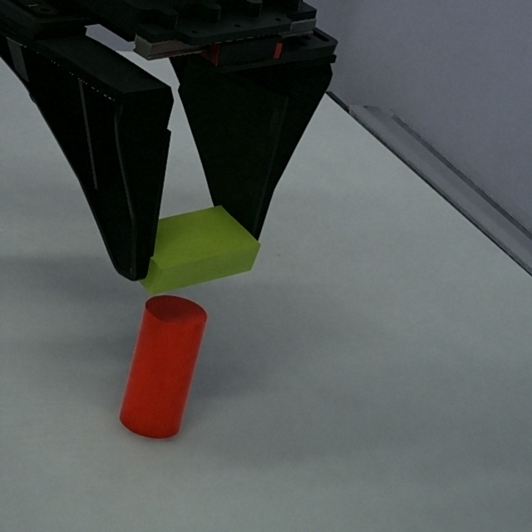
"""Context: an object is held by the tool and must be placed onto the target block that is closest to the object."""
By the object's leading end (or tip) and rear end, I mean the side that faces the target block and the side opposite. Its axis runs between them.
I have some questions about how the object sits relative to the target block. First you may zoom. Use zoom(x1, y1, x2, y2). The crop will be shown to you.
zoom(120, 170, 320, 370)
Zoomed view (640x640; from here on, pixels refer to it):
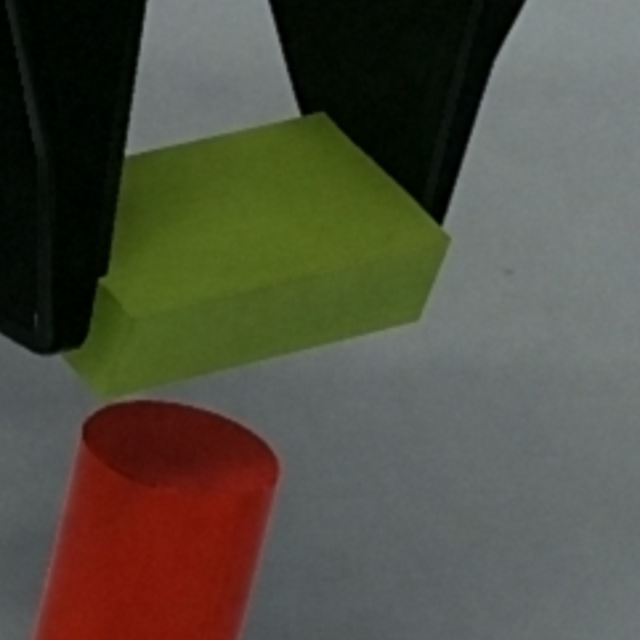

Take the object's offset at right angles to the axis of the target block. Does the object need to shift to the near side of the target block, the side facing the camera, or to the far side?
near

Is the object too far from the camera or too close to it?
Too far from the camera, by 1.4 mm.

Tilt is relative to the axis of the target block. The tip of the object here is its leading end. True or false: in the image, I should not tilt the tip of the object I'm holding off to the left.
True

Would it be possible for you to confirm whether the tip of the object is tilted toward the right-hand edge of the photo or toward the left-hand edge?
It is tilted toward the left-hand edge.

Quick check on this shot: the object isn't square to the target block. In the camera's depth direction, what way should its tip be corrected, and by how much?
Toward the camera, 10.7°

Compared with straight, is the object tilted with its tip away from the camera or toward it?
It's tilted with its tip away from the camera.

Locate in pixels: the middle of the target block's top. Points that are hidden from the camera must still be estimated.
(182, 446)

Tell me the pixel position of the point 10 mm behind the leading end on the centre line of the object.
(225, 230)

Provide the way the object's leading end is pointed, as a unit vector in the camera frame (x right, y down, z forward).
[-0.32, 0.77, 0.56]

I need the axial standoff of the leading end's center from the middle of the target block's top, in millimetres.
19.2

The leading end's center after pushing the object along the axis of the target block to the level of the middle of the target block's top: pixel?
(166, 437)
